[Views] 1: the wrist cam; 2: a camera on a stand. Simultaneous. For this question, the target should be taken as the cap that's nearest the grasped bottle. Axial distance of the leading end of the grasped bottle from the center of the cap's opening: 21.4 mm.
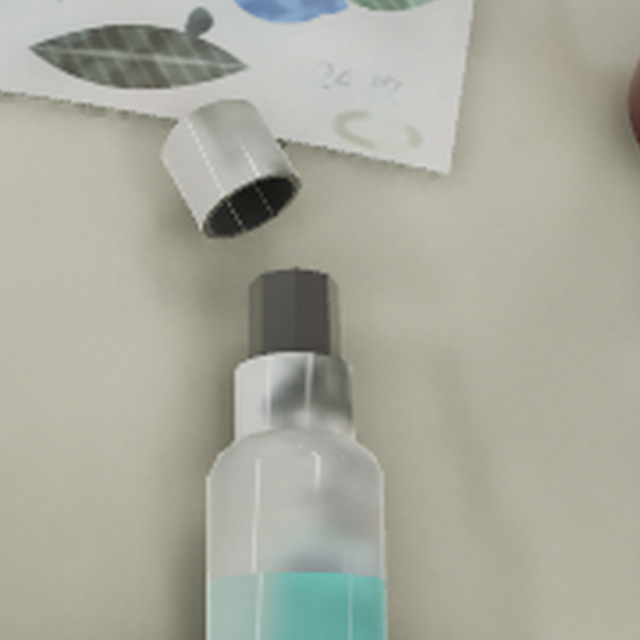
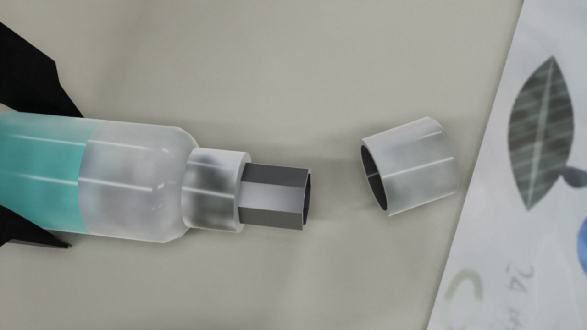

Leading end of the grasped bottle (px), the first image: (293, 285)
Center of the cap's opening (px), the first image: (252, 206)
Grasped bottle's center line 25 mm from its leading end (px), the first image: (294, 395)
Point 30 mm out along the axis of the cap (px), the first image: (315, 316)
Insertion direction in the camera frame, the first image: [-0.45, -0.86, 0.24]
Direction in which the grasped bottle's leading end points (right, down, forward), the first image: [0.00, -0.97, 0.26]
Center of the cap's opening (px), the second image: (373, 177)
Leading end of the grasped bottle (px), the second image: (307, 199)
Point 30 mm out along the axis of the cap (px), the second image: (280, 210)
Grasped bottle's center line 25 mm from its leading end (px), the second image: (227, 190)
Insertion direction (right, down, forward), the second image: [0.94, -0.33, 0.07]
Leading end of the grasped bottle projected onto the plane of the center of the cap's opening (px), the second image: (372, 176)
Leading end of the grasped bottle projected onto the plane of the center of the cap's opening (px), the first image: (249, 208)
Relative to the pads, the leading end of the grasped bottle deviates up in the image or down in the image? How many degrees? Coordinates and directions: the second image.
0 degrees
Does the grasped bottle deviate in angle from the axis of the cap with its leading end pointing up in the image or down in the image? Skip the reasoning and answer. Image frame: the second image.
Down
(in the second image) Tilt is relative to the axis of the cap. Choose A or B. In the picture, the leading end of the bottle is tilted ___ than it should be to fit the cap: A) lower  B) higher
A
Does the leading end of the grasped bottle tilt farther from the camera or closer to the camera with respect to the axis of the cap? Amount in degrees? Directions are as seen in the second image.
10 degrees closer
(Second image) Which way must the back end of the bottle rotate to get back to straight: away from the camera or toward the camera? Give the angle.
Toward the camera, 10°
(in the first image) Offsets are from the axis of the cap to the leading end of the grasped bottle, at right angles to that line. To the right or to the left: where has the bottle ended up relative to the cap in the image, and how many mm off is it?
To the left, 0.8 mm
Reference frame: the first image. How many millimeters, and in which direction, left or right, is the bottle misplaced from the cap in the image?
0.8 mm, left
